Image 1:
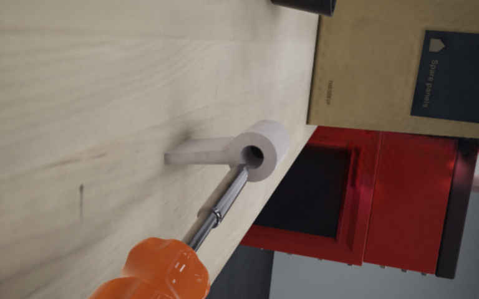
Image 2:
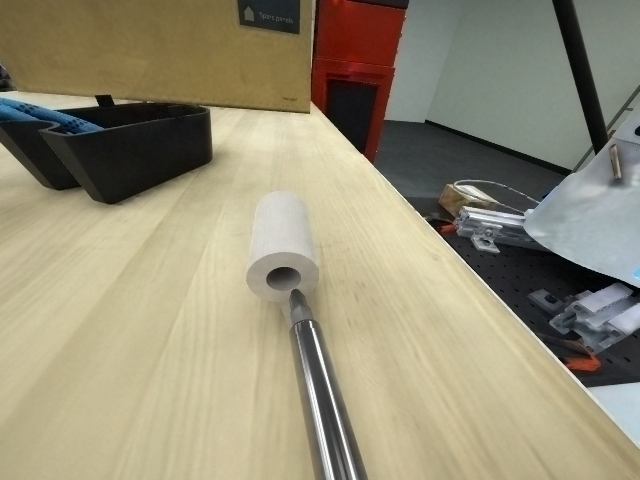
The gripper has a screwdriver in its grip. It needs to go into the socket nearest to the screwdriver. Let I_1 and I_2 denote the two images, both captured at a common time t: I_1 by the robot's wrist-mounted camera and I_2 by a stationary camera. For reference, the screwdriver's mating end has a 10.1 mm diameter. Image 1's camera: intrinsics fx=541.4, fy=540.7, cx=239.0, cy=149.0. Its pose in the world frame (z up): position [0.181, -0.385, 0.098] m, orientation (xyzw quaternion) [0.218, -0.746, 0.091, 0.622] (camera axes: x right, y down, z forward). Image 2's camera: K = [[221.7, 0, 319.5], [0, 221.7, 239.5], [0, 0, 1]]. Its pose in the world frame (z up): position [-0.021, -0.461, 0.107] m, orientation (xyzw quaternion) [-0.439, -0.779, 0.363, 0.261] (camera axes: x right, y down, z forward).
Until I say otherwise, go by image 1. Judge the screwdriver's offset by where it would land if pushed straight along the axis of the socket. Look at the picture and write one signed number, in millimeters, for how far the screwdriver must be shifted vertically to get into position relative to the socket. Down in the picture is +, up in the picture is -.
-4 mm
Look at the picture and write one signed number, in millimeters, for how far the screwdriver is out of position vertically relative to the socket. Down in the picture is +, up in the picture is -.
+4 mm
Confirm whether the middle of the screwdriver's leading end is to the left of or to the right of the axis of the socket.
left
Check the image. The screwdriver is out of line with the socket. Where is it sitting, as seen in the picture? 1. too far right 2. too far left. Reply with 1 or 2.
2
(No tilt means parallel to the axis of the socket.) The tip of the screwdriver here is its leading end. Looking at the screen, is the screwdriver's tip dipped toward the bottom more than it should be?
No
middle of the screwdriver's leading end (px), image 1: (245, 165)
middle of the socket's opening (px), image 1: (251, 157)
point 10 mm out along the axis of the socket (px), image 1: (247, 161)
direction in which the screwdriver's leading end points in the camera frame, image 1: [0.25, -0.31, 0.92]
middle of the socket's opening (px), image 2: (283, 279)
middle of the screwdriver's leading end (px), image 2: (295, 290)
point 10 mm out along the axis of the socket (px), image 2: (284, 302)
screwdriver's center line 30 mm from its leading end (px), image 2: (317, 383)
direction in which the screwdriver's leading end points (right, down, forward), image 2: [-0.28, -0.61, 0.74]
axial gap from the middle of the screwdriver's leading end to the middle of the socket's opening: 4 mm
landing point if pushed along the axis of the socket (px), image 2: (294, 282)
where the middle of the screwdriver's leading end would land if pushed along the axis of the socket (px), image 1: (247, 164)
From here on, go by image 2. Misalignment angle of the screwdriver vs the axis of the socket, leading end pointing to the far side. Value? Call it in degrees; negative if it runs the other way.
-1
